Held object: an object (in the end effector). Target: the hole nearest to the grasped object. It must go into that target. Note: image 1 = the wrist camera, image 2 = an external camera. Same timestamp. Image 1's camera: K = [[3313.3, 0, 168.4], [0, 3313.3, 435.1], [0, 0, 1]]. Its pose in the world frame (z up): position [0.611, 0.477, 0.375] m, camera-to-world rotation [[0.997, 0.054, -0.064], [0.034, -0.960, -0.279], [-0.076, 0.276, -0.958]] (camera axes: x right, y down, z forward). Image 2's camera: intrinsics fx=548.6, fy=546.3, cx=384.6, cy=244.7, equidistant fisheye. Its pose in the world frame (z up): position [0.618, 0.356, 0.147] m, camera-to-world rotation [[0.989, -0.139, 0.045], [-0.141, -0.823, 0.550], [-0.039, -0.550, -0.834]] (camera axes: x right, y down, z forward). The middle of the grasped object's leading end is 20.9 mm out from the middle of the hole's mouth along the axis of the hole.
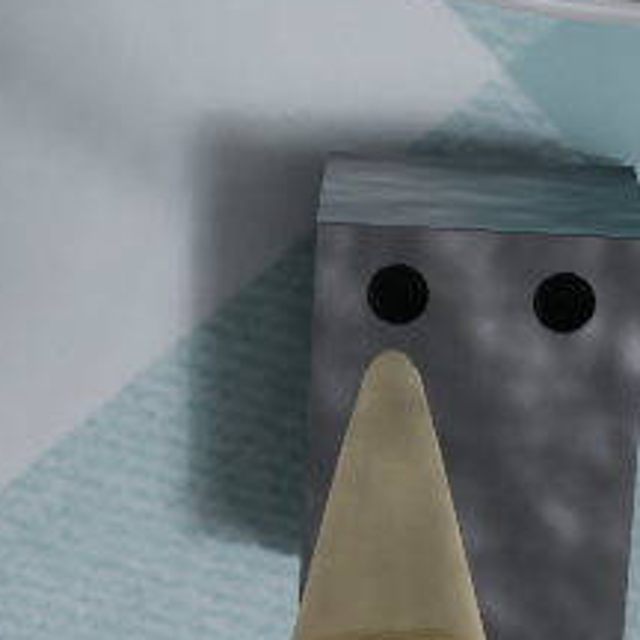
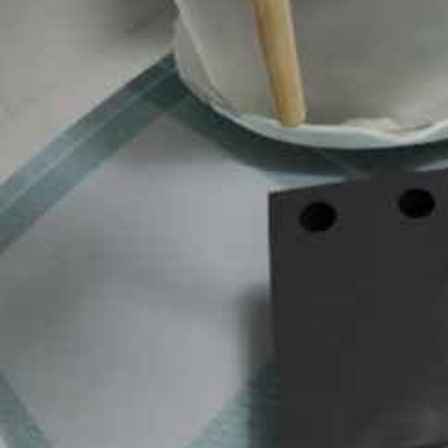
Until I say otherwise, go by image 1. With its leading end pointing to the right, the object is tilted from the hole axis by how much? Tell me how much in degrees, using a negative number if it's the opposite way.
0
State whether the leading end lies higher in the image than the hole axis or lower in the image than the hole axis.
lower
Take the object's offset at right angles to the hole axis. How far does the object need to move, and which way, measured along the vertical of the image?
1.5 mm toward the top
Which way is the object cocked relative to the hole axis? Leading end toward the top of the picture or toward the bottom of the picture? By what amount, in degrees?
down, 12°
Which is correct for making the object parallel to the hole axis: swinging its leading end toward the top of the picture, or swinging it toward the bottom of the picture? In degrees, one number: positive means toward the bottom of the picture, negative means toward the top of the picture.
-12
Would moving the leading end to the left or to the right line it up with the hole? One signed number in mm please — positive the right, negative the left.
0.3
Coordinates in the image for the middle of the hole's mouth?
[398, 294]
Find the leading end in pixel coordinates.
[391, 369]
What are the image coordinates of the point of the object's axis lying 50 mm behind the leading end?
[391, 399]
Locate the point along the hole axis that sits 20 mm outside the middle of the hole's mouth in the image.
[395, 349]
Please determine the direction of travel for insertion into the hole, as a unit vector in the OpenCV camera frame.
[0.08, -0.28, 0.96]
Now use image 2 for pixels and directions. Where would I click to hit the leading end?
[292, 124]
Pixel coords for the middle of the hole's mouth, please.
[317, 216]
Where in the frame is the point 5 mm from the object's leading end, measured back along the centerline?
[285, 87]
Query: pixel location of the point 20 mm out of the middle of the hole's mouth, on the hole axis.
[295, 120]
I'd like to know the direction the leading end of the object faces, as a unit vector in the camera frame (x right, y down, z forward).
[0.07, 0.72, 0.70]
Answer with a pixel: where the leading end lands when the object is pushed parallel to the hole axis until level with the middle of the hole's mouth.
[316, 225]
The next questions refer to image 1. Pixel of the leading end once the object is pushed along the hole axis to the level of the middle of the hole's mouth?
[394, 310]
